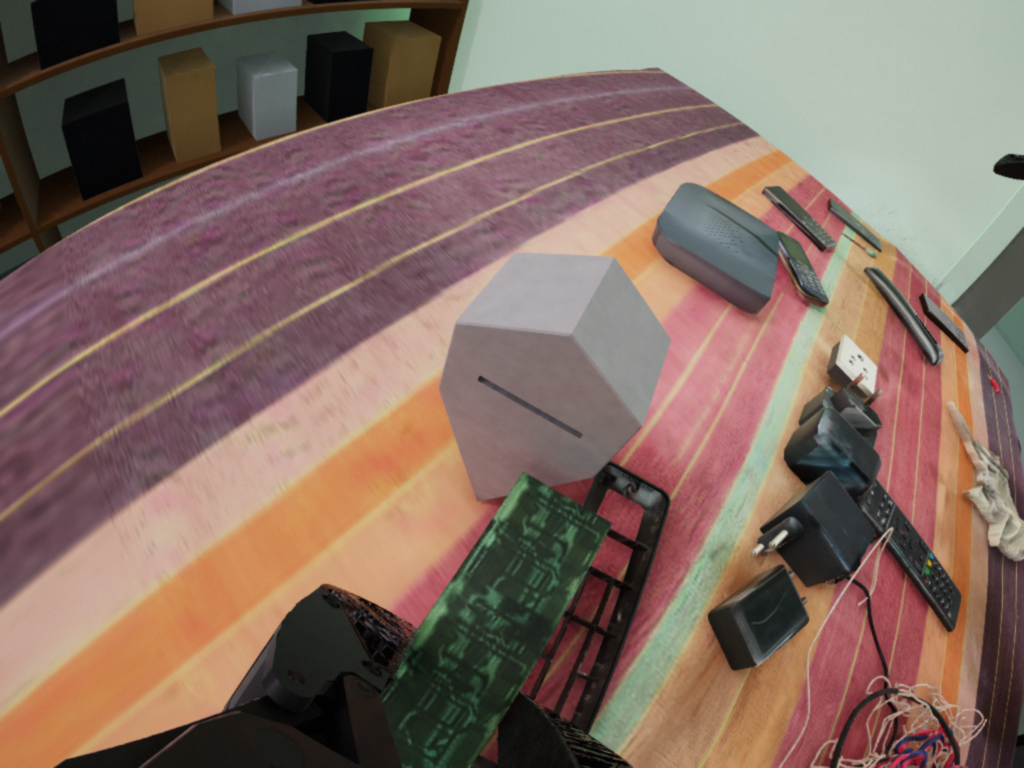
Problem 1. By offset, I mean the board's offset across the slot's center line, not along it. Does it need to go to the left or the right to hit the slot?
left
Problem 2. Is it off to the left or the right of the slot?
right
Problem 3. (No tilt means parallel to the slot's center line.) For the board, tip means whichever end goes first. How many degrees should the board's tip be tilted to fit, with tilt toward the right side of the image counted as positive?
-4°
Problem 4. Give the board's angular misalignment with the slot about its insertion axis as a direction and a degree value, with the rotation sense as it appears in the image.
anticlockwise 6 deg
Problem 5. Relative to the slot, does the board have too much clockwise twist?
No.
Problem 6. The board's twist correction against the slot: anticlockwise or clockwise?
The twist correction is clockwise.
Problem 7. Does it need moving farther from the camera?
No.
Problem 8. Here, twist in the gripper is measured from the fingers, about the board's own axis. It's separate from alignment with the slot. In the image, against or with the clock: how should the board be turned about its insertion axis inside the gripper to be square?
with the clock
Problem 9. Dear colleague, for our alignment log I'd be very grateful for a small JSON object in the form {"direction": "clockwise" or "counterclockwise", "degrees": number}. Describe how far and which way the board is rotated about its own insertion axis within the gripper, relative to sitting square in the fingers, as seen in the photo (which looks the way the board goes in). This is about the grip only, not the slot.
{"direction": "counterclockwise", "degrees": 9}
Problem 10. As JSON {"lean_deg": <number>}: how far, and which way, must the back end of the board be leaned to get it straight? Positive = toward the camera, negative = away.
{"lean_deg": 3}
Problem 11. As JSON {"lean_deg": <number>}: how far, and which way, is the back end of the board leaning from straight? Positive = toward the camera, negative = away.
{"lean_deg": -3}
